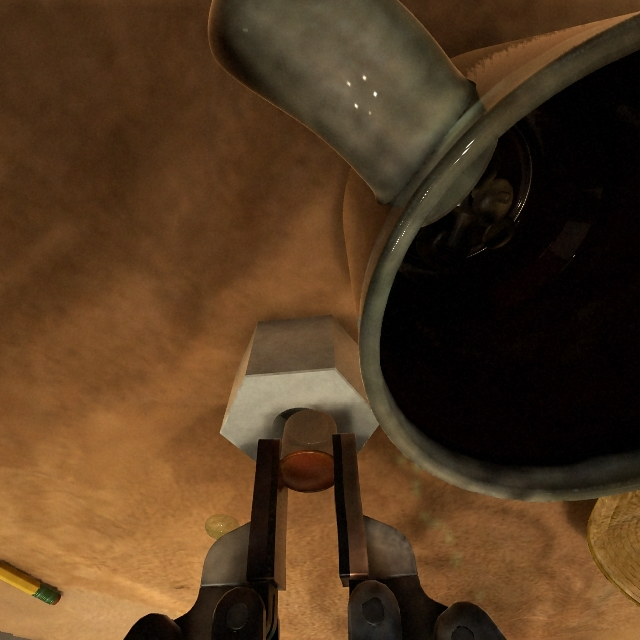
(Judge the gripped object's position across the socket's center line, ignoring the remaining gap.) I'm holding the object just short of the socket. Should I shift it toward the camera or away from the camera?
I should shift it away from the camera.
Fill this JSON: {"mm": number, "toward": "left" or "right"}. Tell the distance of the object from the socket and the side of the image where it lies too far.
{"mm": 3.6, "toward": "right"}
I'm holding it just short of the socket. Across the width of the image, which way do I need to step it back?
To the left.
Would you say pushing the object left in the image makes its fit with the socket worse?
No
